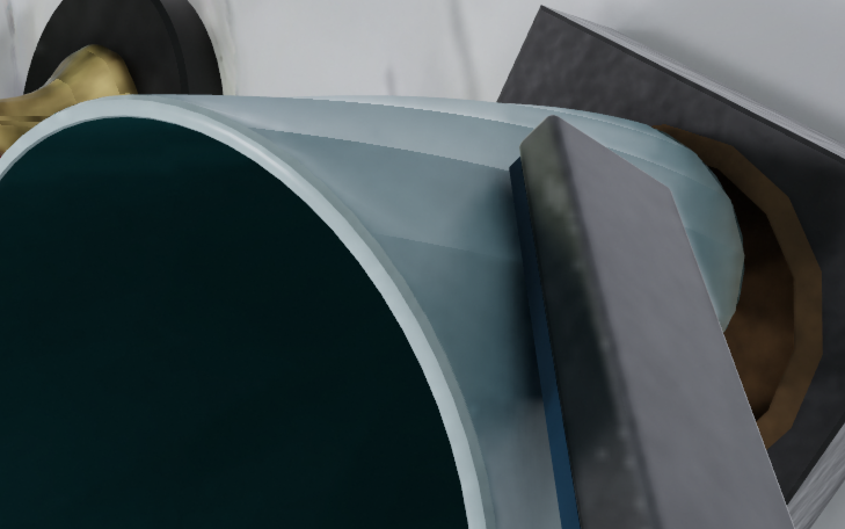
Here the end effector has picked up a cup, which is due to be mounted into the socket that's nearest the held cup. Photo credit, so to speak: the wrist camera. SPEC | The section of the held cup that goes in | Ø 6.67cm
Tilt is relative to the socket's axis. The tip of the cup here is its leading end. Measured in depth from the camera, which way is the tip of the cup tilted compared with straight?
Away from the camera

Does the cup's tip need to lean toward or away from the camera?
It needs to lean toward the camera.

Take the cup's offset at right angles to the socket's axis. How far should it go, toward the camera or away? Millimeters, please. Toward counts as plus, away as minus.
+2.6 mm

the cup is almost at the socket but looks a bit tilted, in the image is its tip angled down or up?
its tip is angled up.

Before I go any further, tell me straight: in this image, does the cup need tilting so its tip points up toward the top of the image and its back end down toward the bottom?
No

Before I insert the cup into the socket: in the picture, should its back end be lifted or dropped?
Lifted

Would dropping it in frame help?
Yes

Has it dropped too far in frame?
No
